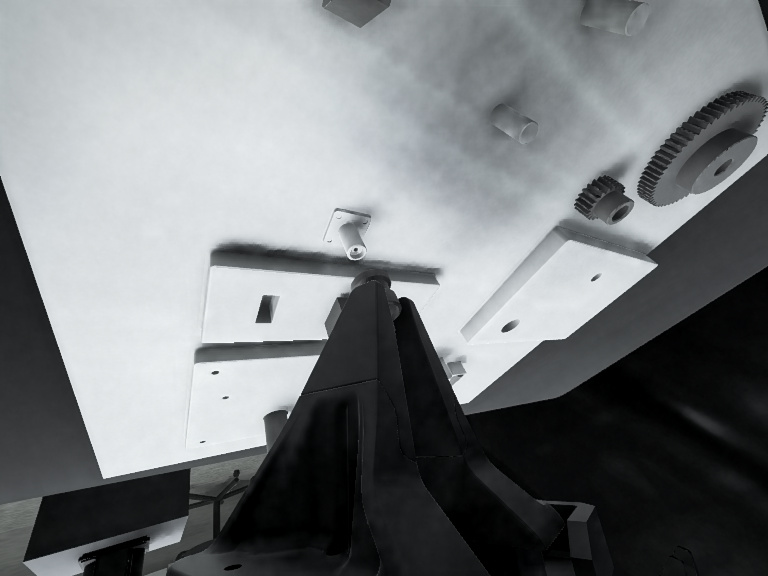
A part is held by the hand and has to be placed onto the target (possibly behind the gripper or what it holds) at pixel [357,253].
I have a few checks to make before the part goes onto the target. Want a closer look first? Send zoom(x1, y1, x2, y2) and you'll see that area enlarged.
zoom(320, 220, 420, 320)
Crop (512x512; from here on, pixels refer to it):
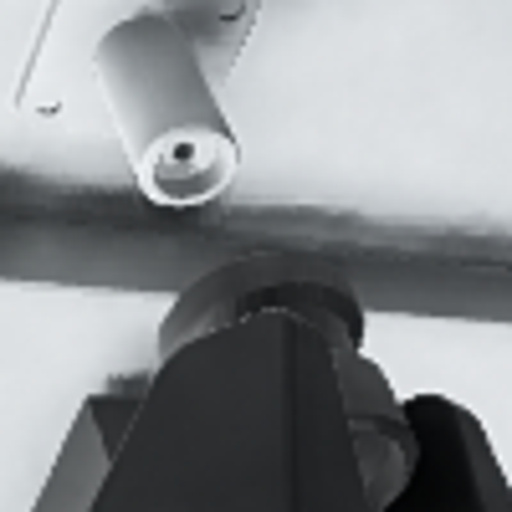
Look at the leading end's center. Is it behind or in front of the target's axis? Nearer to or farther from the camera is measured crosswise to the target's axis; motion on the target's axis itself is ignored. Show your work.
Leading end at x=254, y=321, target at x=191, y=169
Gap along the axis ≈ 18.5 mm
Pushed straight on, it lands at x=180, y=156
Its miss has a component of 15.5 px toward the viewer
Scale that way ≈ 9.22 px/mm
Offset = 15.5 / 9.22 = 1.7 mm
Final answer: In front
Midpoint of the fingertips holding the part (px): x=307, y=378
